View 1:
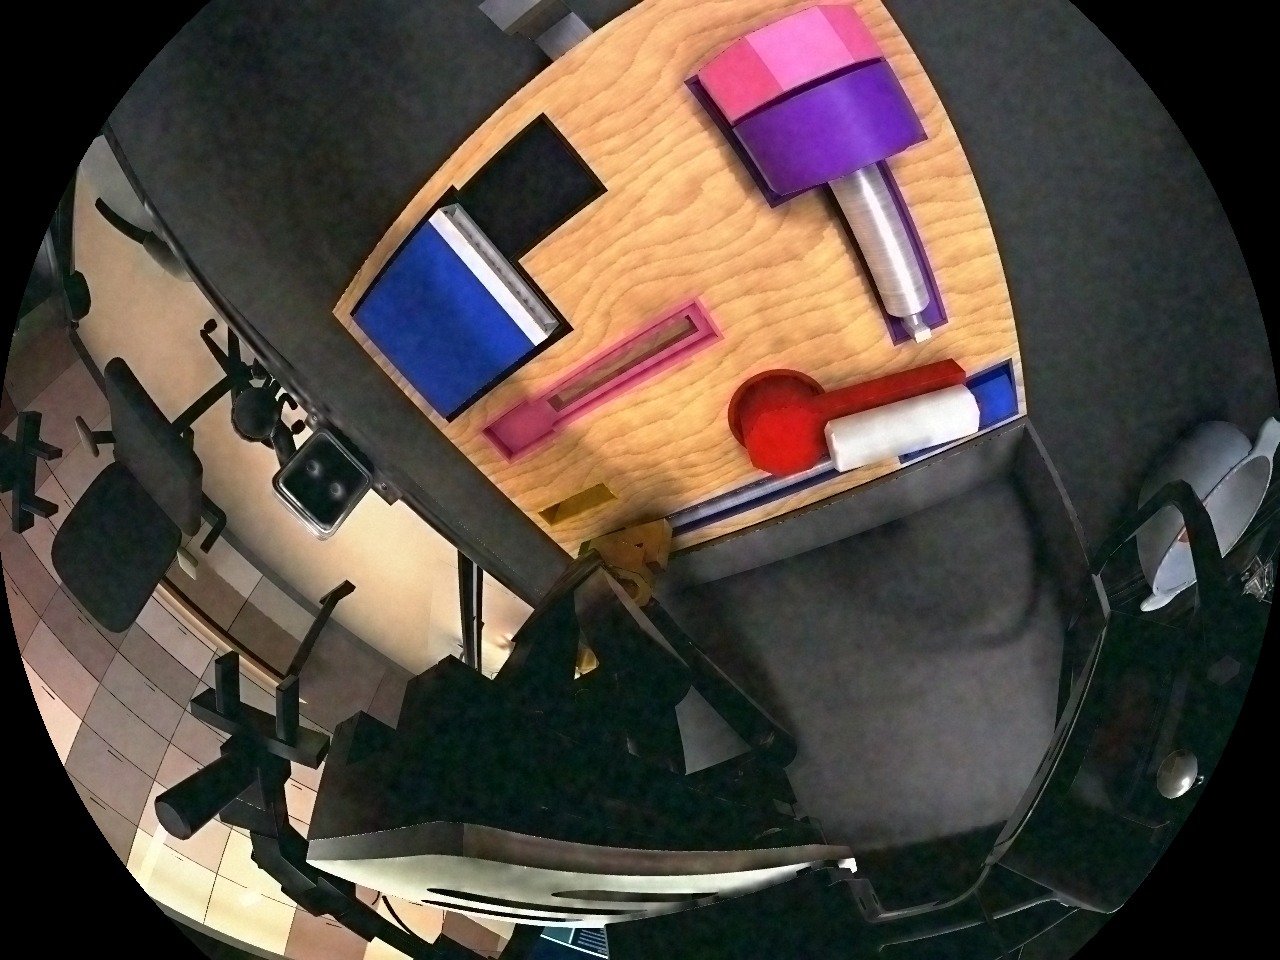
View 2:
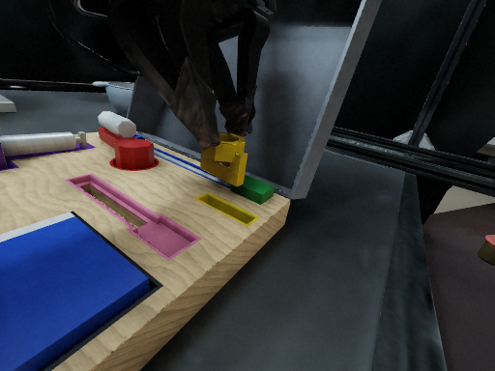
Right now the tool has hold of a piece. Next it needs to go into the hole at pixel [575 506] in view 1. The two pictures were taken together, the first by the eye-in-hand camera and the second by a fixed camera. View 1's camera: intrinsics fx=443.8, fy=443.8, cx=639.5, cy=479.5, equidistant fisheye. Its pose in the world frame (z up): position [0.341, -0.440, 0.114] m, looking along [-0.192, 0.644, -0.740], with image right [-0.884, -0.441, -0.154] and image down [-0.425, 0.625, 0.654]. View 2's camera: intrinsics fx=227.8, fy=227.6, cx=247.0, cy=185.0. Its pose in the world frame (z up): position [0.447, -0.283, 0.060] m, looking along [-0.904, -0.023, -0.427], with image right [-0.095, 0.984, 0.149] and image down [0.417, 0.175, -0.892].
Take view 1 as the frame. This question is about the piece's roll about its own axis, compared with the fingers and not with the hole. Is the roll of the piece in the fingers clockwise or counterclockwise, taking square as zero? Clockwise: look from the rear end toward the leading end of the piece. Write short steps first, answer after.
Across its leading end, its midline runs from (595, 543) to (669, 523)
Square in the fingers, that would run from (598, 546) to (666, 520)
So it's rolled about 6° clockwise
Answer: clockwise

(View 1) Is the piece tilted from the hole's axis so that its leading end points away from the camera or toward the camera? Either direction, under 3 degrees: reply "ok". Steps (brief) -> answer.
Leading end at (630, 534)
20 mm back along its center line: (621, 572)
If it were straight, that would be at (621, 572)
The difference has a component of 0.3 px toward the camera
At about 1.53 px/mm, that's 0.3 / 1.53 = 0.2 mm
Its rear end leans asin(0.2 / 20) = 1° that way, so its leading end points away from the camera
Answer: ok

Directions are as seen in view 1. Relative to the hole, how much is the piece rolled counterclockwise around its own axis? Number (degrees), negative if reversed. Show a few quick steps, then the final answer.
Across its leading end, its midline runs from (595, 543) to (669, 523)
Matched to the hole, that would run from (597, 545) to (667, 521)
So it's rolled about 5° clockwise
Answer: -5

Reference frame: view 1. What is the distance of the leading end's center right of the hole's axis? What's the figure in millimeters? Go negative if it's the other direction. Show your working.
Leading end at (630, 534), hole at (575, 506)
Gap along the axis ≈ 9.9 mm
Pushed straight in, it lands at (634, 517)
Its miss has a component of 60.0 px right
Scale that way ≈ 2.33 px/mm
Offset = 60.0 / 2.33 = 25.8 mm
Answer: 25.8
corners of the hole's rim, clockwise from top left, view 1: (537, 512), (602, 483), (616, 498), (551, 526)
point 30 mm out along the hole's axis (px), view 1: (555, 559)
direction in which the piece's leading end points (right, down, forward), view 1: [0.17, -0.64, 0.75]
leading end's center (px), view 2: (220, 176)
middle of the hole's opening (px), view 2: (226, 207)
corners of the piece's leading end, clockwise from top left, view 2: (199, 168), (207, 166), (243, 184), (236, 187)
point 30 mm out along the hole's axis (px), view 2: (231, 163)
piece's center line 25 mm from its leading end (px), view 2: (224, 141)
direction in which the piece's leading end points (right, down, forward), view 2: [-0.14, 0.88, 0.44]
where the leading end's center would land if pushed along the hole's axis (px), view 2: (219, 188)
